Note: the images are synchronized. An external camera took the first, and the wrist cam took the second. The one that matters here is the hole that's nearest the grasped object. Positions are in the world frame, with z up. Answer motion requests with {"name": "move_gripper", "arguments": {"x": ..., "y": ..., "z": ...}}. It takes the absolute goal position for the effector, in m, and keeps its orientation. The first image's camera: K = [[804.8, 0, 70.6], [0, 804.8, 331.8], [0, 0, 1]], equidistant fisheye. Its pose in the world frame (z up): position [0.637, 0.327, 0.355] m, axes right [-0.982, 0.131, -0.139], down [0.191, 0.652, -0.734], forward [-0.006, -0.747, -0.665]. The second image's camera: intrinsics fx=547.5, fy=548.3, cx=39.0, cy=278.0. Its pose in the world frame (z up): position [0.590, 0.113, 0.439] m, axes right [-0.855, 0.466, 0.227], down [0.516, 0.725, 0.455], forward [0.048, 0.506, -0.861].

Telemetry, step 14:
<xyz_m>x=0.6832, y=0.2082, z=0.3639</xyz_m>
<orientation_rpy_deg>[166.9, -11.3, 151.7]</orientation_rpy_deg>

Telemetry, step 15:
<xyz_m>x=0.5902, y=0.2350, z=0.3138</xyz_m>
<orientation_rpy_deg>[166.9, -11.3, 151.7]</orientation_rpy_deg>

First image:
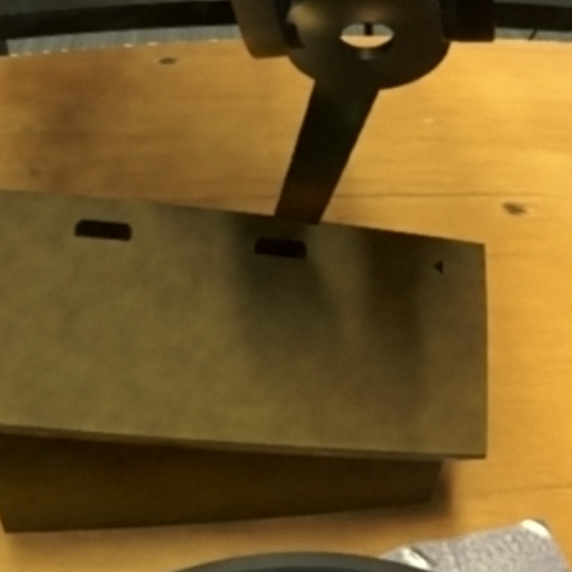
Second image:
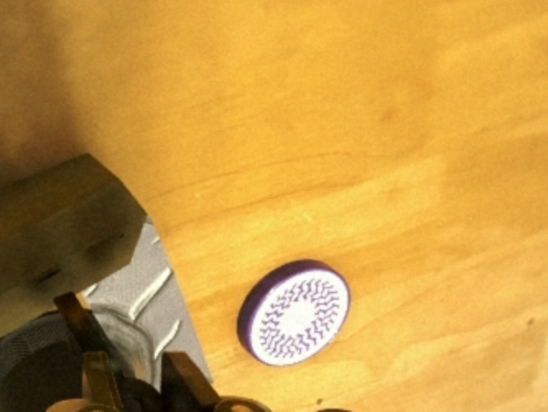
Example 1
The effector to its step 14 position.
{"name": "move_gripper", "arguments": {"x": 0.6832, "y": 0.2082, "z": 0.3639}}

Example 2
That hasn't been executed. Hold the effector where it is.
{"name": "move_gripper", "arguments": {"x": 0.5902, "y": 0.2350, "z": 0.3138}}
